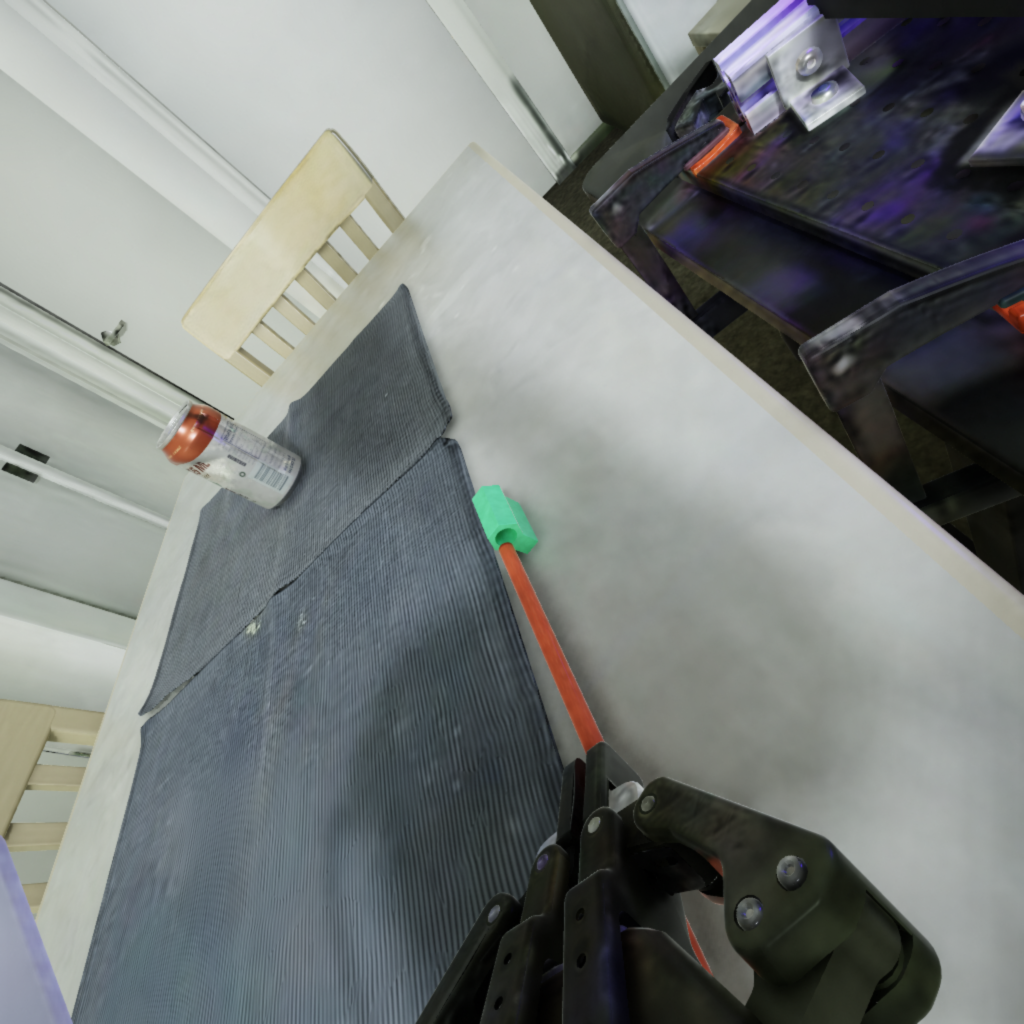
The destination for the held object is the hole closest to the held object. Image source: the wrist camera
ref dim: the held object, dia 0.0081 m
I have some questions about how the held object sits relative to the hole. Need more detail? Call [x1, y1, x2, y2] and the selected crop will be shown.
[430, 500, 530, 600]
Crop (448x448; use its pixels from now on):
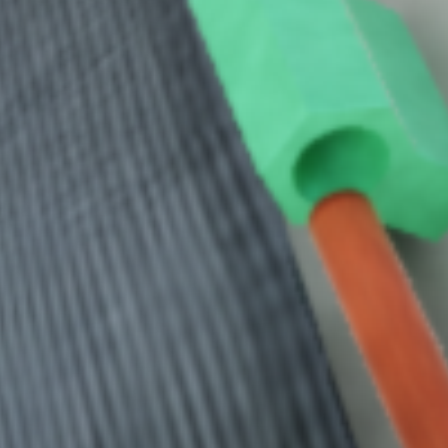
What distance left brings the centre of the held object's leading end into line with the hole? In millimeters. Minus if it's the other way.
-2.4
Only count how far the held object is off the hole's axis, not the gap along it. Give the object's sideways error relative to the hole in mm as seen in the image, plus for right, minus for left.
-2.4 mm
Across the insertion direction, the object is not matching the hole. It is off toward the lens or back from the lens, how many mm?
Back from the lens, 5.4 mm.
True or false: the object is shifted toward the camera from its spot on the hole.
False
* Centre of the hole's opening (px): [341, 166]
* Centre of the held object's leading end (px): [339, 213]
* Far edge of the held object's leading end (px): [349, 236]
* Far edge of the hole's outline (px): [355, 199]
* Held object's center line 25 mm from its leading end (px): [406, 362]
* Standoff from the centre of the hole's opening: 1.5 mm
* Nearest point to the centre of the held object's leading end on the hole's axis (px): [344, 174]
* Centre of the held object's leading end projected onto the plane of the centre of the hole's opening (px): [335, 205]
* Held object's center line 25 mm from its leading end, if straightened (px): [403, 362]
